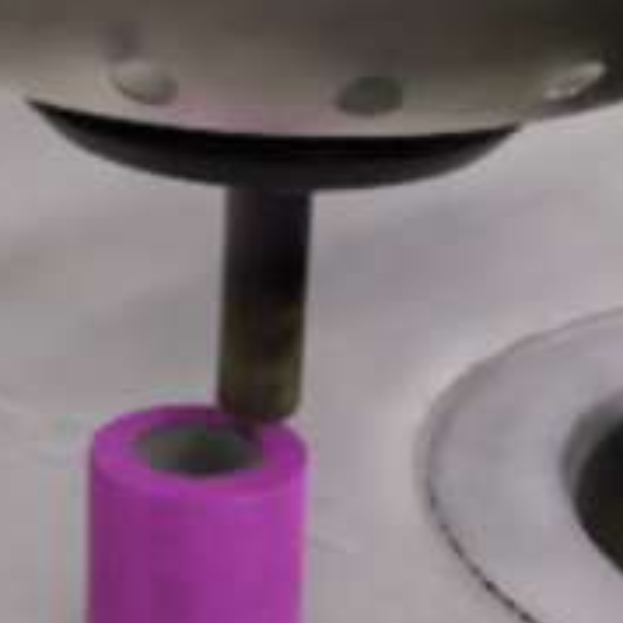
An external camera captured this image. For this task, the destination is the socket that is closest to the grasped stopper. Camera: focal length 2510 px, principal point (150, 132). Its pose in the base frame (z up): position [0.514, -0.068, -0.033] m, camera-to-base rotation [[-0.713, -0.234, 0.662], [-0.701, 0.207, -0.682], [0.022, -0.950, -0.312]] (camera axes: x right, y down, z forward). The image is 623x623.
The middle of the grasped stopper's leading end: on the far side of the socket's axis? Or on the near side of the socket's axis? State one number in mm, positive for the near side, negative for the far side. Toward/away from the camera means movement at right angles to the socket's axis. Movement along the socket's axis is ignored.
-4.6
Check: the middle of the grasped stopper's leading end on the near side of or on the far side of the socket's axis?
Far side
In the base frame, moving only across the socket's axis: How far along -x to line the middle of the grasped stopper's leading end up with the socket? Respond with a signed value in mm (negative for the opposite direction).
-0.2
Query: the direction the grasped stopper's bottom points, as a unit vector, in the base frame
[0.01, 0.00, -1.00]
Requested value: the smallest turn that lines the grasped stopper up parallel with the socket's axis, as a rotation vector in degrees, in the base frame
[0, 1, 0]
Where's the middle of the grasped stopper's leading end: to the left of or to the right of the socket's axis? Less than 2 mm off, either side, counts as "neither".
Right
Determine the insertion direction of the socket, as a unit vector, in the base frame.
[0.00, 0.00, -1.00]
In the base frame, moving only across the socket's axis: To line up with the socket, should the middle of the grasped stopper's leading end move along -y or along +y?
+y
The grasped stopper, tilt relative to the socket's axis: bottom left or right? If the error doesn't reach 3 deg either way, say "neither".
neither
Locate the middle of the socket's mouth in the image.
(198, 449)
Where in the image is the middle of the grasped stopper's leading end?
(257, 413)
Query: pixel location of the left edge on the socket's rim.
(140, 447)
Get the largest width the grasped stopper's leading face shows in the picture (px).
86 px
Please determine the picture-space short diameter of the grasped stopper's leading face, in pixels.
36 px
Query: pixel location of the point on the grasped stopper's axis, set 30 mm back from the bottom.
(276, 47)
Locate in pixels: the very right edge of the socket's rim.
(256, 452)
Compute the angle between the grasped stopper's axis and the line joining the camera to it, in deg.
65 deg
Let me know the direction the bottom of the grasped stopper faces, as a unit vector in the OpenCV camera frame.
[-0.03, 0.95, 0.32]
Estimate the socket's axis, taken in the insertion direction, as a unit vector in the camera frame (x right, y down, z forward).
[-0.02, 0.95, 0.31]
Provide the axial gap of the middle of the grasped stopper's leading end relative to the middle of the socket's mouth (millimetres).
1.1 mm
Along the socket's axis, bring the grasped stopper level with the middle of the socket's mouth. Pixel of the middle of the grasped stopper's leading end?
(256, 426)
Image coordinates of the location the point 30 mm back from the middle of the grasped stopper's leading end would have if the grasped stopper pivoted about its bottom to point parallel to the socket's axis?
(271, 46)
